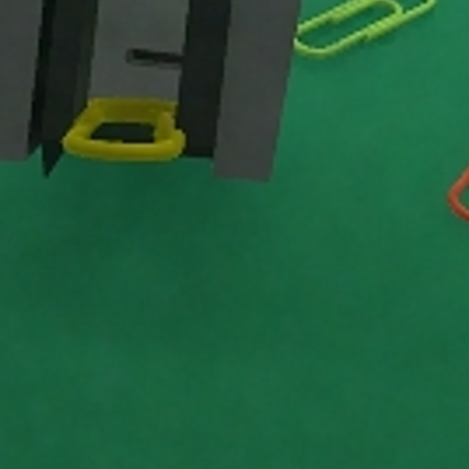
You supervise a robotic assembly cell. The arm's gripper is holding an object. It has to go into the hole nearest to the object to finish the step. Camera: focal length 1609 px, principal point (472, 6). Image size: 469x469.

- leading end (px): (141, 104)
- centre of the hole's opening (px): (168, 61)
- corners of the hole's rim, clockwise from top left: (125, 47), (214, 58), (212, 74), (123, 63)
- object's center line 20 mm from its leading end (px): (124, 130)
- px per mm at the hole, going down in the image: 9.4
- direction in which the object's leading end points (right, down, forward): [-0.14, -0.03, 0.99]
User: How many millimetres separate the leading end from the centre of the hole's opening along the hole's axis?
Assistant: Unclear from nearly end-on: roughly 27 to 45 mm. A side view would settle it.
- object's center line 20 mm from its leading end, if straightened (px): (125, 124)
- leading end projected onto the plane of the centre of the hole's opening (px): (161, 79)
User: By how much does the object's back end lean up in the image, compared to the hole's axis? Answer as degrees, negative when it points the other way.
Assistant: -1
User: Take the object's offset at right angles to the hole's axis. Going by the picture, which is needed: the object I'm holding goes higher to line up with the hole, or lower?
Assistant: higher
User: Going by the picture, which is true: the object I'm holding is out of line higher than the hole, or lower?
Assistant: lower
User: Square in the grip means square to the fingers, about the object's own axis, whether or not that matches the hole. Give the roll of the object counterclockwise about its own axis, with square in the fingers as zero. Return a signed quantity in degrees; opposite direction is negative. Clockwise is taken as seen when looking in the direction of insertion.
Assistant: 2
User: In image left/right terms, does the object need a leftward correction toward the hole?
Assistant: No
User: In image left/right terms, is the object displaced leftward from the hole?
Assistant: Yes
